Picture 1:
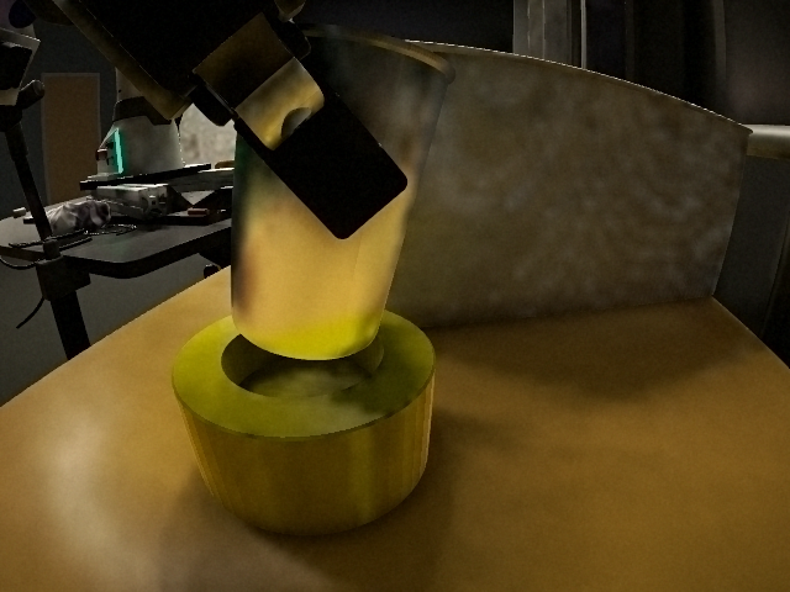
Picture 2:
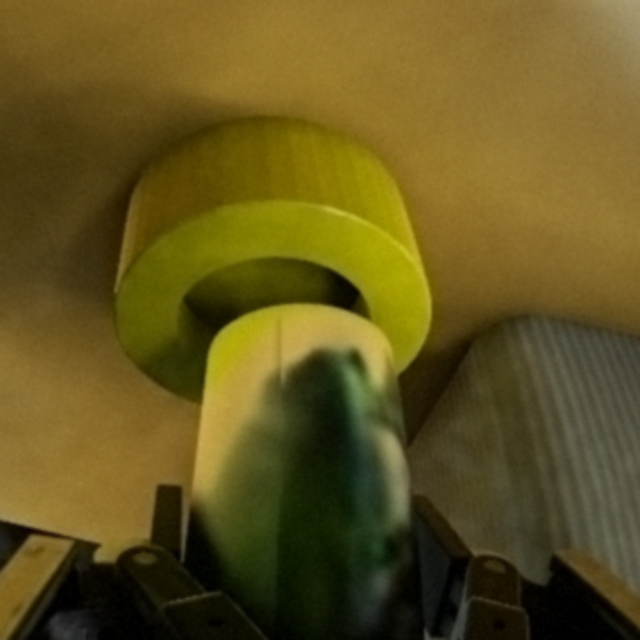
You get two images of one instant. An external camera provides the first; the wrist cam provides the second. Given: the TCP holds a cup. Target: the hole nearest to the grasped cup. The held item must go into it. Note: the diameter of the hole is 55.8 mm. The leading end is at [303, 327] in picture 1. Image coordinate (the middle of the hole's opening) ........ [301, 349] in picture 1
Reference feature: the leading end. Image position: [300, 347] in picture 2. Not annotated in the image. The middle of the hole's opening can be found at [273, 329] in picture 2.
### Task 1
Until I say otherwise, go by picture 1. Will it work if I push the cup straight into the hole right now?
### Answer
Not yet. Swing the cup's tail end 10° to the left, pivoting on its leading end. Shift the cup 1.5 mm to the left and 7.7 mm nearer to the camera. Then slide it straight in.
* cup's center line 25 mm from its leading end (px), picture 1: [312, 259]
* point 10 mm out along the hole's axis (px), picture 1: [299, 323]
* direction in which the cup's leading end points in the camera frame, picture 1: [-0.19, 0.92, 0.33]
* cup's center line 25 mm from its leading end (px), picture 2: [302, 429]
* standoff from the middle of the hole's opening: 4.7 mm
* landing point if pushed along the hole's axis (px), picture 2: [299, 334]
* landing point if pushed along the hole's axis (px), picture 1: [304, 339]

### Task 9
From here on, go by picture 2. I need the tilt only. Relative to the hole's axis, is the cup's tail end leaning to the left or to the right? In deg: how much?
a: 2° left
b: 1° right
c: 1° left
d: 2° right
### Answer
a

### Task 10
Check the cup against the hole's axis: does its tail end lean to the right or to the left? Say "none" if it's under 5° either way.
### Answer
none
